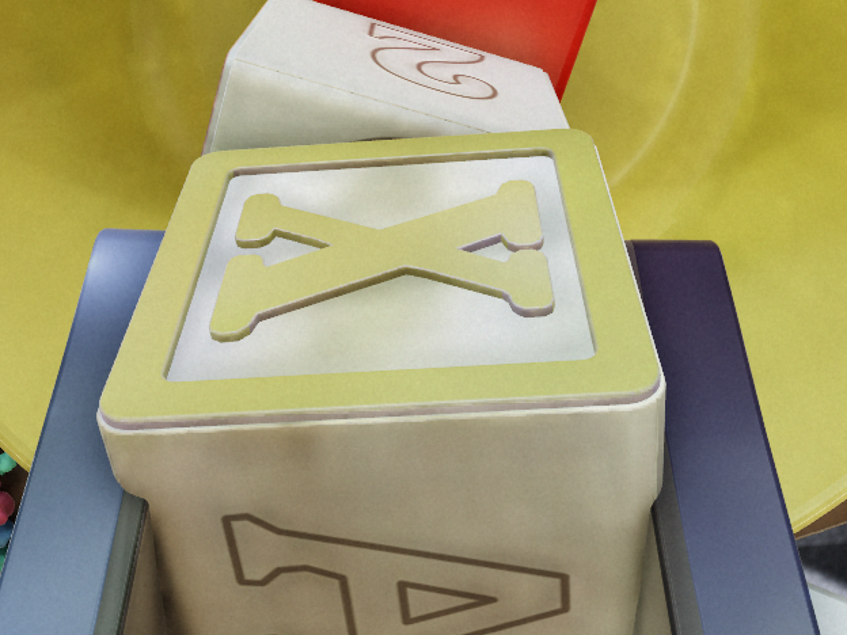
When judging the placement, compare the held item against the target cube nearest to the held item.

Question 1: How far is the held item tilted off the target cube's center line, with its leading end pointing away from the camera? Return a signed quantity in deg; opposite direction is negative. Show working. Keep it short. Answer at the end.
Leading end at (409, 301)
30 mm back along its center line: (402, 616)
If it were straight, that would be at (399, 545)
The difference has a component of 76.4 px away from the camera
At about 14.6 px/mm, that's 76.4 / 14.6 = 5.2 mm
Its back end leans asin(5.2 / 30) = 10° that way, so its leading end points toward the camera
Final answer: -10
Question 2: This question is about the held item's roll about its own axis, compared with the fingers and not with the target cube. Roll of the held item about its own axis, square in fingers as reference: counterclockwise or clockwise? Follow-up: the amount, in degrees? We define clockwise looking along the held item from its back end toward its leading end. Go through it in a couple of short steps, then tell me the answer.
Across its leading end, its midline runs from (229, 313) to (592, 289)
Square in the fingers, that would run from (227, 297) to (591, 305)
So it's rolled about 6° counterclockwise
Final answer: 6 deg counterclockwise
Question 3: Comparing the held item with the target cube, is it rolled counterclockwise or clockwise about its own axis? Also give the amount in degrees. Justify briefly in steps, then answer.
Across its leading end, its midline runs from (229, 313) to (592, 289)
Matched to the target cube, that would run from (230, 257) to (580, 344)
So it's rolled about 22° counterclockwise
Final answer: 22 deg counterclockwise
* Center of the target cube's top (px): (357, 264)
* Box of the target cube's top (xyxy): [146, 51, 585, 452]
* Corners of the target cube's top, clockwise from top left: (223, 51), (585, 157), (475, 452), (146, 364)
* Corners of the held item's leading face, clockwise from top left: (194, 149), (590, 120), (593, 432), (259, 451)
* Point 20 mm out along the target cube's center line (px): (339, 386)
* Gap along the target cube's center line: 5.9 mm
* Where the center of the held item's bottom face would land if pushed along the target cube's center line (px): (410, 270)
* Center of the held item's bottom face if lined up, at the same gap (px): (353, 295)
